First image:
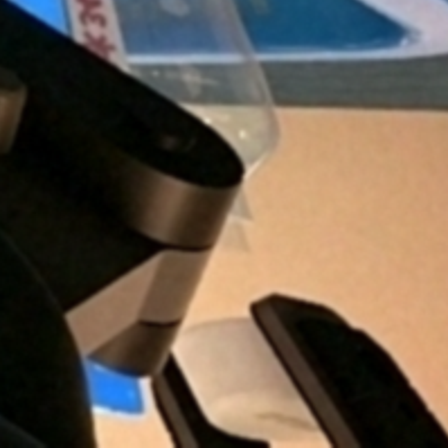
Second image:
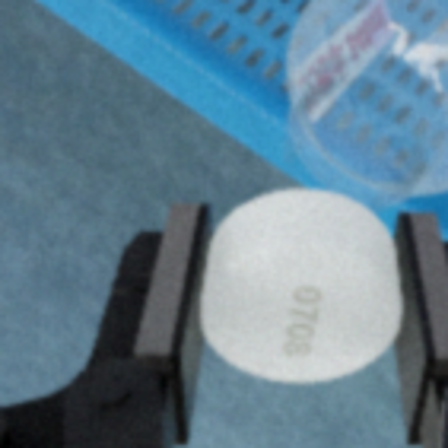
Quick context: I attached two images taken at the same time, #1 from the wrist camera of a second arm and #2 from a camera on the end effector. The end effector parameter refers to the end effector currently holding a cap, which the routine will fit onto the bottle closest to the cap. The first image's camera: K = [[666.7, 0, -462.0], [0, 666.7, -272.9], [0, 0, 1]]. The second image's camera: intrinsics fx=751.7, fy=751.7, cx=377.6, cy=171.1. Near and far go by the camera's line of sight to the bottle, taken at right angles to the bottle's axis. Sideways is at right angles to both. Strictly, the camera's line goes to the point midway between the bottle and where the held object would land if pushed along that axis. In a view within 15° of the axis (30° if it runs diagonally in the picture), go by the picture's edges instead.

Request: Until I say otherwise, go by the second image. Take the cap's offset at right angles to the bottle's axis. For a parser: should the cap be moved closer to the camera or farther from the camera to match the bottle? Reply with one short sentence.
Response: It should be moved closer to the camera.
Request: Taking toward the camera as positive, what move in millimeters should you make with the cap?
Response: 9.7 mm
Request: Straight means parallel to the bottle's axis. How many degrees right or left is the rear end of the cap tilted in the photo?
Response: 22.3° right.
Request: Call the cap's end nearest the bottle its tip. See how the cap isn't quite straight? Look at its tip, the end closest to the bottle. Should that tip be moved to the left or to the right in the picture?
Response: Right
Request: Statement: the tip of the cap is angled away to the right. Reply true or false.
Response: false
